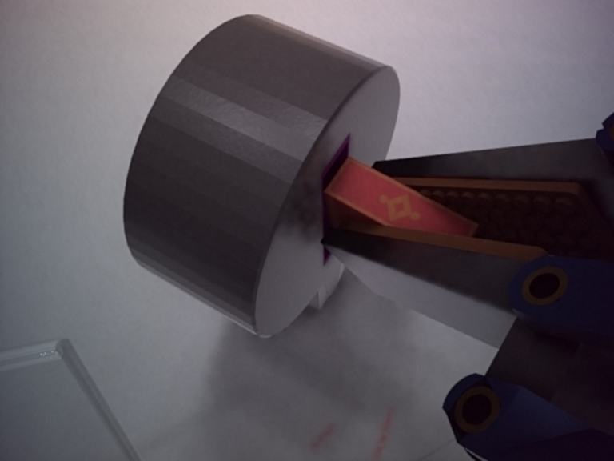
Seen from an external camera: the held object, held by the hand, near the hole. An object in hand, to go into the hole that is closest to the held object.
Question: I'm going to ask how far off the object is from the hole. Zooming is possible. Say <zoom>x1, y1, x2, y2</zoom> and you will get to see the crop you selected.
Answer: <zoom>250, 80, 470, 300</zoom>
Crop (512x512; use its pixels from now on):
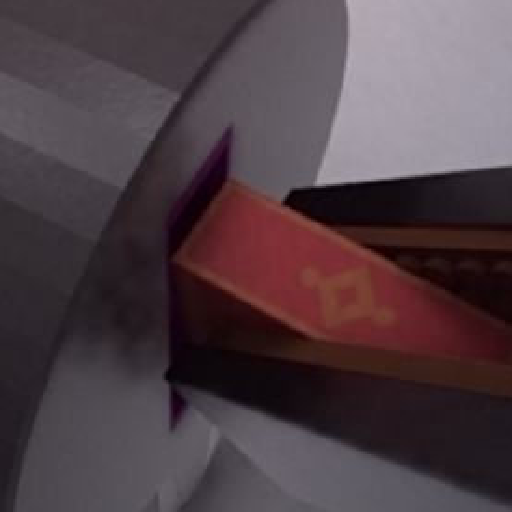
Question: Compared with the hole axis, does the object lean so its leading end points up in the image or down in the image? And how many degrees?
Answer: 3 degrees up
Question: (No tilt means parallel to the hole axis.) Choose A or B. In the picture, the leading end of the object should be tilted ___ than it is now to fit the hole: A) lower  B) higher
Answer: A
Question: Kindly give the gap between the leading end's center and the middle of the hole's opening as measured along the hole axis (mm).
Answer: 3.3
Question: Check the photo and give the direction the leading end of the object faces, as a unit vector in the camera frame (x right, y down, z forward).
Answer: [-0.82, -0.48, 0.31]
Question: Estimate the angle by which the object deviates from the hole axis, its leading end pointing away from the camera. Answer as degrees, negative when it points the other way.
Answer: 3
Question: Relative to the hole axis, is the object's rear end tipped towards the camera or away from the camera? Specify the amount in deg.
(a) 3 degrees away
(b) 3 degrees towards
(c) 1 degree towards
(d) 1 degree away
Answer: b
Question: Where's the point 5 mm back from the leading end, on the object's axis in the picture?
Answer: (253, 330)
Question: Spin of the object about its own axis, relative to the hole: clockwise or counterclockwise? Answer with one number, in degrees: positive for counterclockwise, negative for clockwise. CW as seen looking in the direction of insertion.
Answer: 8
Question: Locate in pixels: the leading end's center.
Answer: (214, 308)
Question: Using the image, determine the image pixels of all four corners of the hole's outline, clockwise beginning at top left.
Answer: (228, 142), (218, 351), (172, 422), (169, 229)
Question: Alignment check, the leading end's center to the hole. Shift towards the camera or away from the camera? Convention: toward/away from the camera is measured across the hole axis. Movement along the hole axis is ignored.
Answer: Away
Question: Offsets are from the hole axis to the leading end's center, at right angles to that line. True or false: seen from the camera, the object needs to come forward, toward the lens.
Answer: False
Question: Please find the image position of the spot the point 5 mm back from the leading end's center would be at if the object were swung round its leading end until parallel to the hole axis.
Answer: (255, 328)
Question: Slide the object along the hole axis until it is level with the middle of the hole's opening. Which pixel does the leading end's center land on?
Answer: (188, 295)
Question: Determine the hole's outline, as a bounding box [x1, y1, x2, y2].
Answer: [169, 142, 228, 422]
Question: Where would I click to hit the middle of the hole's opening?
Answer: (197, 299)
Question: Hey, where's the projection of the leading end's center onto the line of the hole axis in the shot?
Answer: (222, 312)
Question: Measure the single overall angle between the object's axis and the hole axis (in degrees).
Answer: 4
